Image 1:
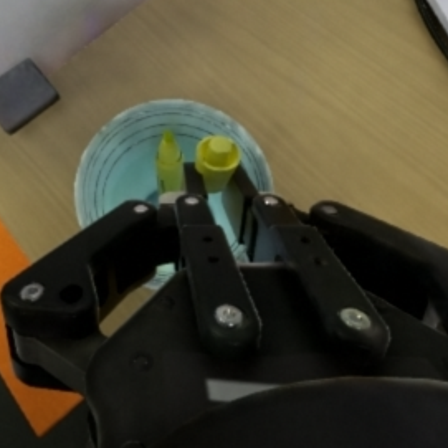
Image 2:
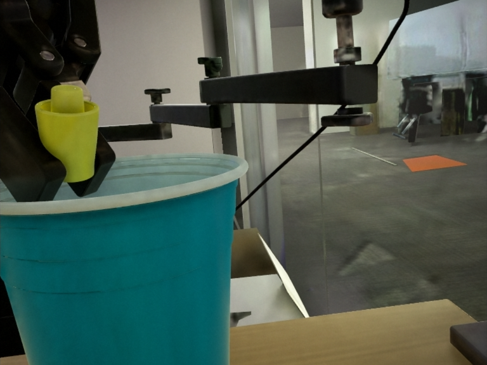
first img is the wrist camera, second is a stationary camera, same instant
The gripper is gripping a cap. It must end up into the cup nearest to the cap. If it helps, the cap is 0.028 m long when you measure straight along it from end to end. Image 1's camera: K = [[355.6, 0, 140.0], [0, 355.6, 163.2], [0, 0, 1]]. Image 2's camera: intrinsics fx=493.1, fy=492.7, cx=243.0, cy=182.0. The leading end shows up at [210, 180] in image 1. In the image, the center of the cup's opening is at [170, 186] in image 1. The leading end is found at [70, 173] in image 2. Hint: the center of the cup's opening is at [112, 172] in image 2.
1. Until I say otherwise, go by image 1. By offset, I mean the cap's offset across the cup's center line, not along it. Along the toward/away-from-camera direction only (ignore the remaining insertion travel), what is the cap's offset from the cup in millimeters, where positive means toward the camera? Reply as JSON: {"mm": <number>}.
{"mm": -4.7}

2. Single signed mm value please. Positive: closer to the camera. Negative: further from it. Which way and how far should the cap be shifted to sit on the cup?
4.7

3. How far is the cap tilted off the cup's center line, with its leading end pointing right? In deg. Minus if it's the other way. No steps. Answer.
-3

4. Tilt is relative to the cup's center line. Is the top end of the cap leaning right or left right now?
Right

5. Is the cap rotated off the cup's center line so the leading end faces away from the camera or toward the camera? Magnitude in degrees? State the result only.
toward, 16 degrees

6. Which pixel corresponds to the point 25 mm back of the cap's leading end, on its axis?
[219, 148]

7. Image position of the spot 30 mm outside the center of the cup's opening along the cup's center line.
[169, 167]

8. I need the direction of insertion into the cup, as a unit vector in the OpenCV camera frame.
[0.10, 0.32, 0.94]

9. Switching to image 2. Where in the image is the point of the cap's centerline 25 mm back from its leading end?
[67, 97]

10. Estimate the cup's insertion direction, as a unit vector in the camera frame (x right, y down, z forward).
[0.08, 0.98, 0.18]

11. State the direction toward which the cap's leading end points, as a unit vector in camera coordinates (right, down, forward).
[-0.10, 0.91, 0.40]

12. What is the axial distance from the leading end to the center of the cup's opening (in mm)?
3.3 mm

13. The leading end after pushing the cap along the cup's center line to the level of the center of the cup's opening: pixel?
[71, 182]

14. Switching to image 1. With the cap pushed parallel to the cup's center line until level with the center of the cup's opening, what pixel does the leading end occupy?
[210, 182]
